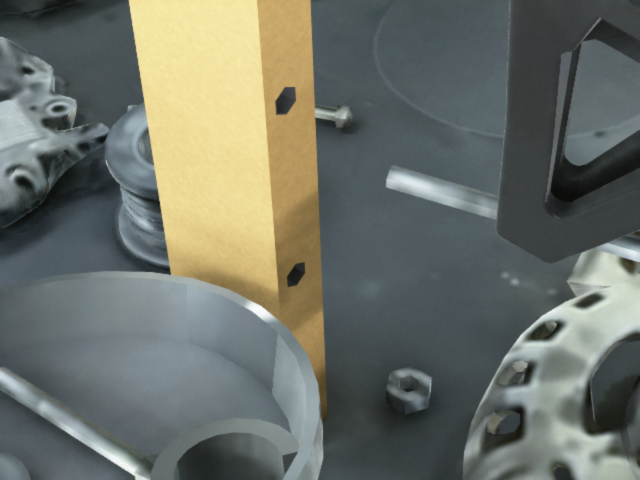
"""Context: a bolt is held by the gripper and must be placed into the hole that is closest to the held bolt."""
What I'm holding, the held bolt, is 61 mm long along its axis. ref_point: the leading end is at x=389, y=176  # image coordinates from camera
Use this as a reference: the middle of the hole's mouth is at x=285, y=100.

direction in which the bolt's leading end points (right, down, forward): [-0.93, -0.29, 0.23]
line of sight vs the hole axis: 56 degrees
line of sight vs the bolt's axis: 79 degrees
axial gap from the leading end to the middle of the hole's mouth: 33.6 mm
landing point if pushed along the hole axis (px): x=276, y=120
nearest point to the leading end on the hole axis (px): x=399, y=156
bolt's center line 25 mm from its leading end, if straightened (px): x=482, y=222
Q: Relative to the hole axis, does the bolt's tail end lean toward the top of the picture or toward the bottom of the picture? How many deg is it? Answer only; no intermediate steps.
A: 10 degrees up
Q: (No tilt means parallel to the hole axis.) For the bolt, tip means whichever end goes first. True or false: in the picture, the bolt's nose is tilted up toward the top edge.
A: False
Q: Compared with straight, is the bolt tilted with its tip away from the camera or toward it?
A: It's tilted with its tip toward the camera.
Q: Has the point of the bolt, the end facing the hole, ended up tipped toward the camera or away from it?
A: Toward the camera
